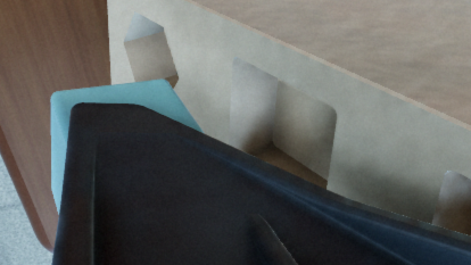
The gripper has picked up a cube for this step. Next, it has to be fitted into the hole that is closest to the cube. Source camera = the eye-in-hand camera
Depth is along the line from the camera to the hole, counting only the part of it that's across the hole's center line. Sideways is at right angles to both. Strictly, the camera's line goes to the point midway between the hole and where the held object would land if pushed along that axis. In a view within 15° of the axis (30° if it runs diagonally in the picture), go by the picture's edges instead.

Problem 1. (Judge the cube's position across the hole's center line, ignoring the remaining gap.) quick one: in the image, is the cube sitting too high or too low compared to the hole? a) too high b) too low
a
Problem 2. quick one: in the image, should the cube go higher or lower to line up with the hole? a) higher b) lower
b
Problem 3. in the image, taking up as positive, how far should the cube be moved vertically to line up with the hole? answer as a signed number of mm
-3.2 mm
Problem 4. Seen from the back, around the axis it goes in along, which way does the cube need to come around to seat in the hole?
Counterclockwise
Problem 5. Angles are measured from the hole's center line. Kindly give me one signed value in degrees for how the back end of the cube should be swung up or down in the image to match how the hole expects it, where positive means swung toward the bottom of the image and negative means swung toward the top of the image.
+12°
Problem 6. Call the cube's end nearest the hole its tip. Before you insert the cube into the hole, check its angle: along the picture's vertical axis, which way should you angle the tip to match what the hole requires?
Up
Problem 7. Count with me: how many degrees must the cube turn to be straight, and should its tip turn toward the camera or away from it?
7 degrees, away from the camera.
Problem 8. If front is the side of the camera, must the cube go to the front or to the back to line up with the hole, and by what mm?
To the front, 2.6 mm.
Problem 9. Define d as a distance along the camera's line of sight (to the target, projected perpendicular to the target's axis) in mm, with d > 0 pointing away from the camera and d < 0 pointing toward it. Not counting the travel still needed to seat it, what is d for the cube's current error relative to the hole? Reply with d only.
2.6
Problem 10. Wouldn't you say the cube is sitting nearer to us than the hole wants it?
No
